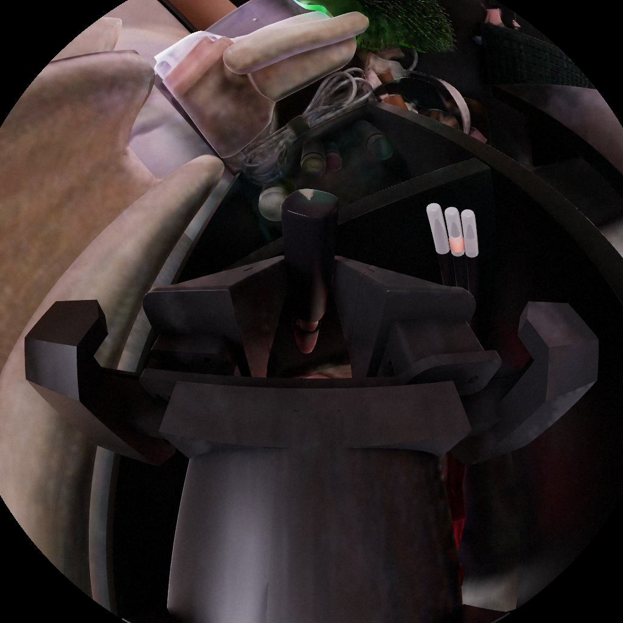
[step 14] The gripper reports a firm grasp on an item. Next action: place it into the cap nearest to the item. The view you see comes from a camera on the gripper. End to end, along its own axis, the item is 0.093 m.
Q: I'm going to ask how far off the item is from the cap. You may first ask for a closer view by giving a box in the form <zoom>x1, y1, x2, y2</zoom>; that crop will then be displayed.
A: <zoom>260, 270, 360, 370</zoom>
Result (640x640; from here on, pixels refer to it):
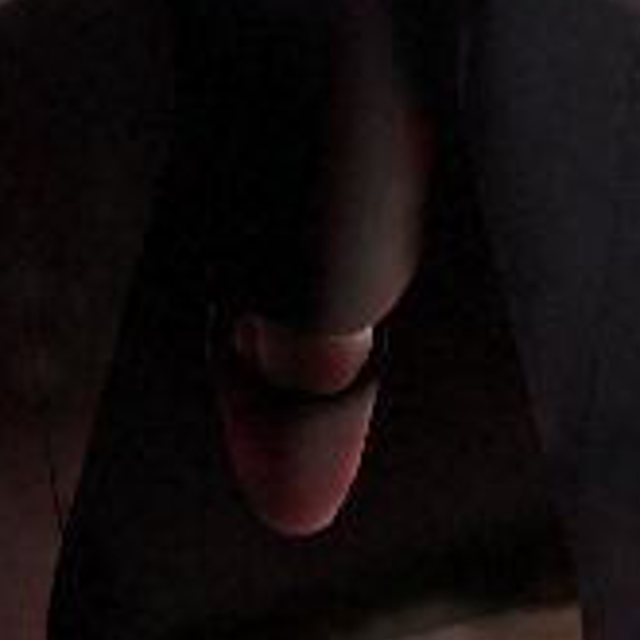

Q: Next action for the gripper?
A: Tilt the item's back end 6 degrees away from the camera, pivoting on its leading end. Shift the item 2.1 mm left and 3.1 mm away from the camera. Then guide it straight in.

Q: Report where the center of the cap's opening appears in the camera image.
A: [296, 333]

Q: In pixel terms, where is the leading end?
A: [315, 349]

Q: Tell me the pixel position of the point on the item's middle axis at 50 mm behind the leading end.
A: [315, 26]

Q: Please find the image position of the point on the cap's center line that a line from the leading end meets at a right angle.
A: [296, 325]

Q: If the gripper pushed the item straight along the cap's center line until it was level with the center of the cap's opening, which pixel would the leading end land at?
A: [315, 357]
